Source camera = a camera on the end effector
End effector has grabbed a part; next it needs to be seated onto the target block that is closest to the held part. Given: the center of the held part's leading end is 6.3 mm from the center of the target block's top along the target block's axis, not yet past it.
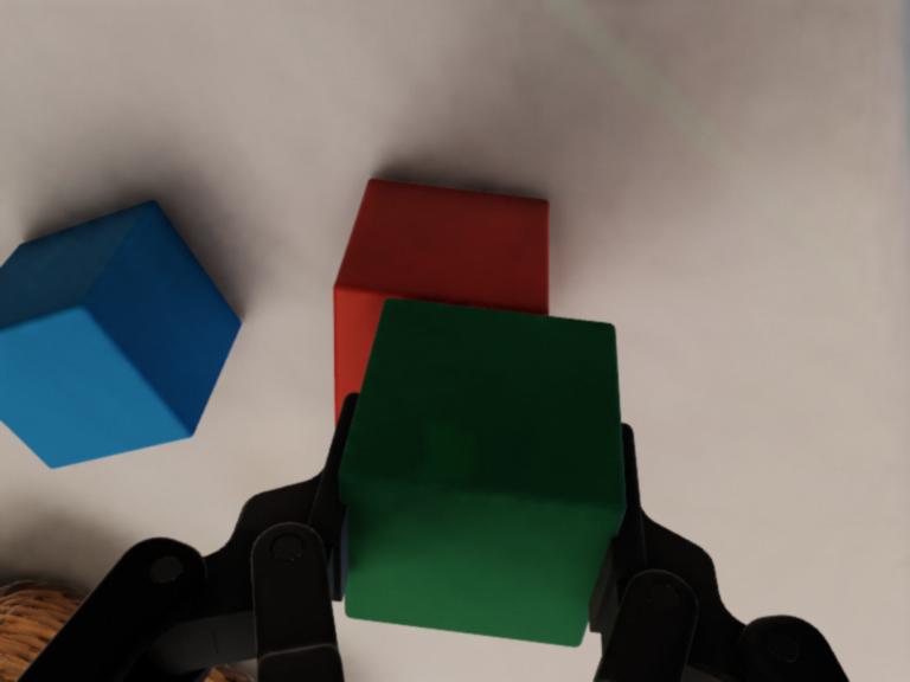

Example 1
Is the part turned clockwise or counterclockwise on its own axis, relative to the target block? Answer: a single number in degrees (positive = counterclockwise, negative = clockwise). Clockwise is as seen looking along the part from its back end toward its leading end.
+1.3

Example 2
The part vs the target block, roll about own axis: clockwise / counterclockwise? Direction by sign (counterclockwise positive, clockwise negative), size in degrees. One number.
+1.3

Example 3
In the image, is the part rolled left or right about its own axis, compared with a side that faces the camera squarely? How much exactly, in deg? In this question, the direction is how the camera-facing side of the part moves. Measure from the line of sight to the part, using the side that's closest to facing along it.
1.0 degrees right

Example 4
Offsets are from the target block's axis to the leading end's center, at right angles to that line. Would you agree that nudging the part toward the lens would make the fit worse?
Yes

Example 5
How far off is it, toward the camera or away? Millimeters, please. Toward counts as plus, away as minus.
+6 mm

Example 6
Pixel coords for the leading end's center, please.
(489, 386)

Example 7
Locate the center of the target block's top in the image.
(433, 378)

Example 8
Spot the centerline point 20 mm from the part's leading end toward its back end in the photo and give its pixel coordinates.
(483, 451)

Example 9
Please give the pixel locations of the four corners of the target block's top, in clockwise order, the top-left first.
(331, 285), (550, 313), (520, 457), (333, 434)

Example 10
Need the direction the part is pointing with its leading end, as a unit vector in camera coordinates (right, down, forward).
[0.10, -0.66, 0.74]

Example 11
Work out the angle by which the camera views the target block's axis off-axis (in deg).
44.0

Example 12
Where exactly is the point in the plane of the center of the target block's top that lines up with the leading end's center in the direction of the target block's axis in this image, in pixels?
(491, 368)
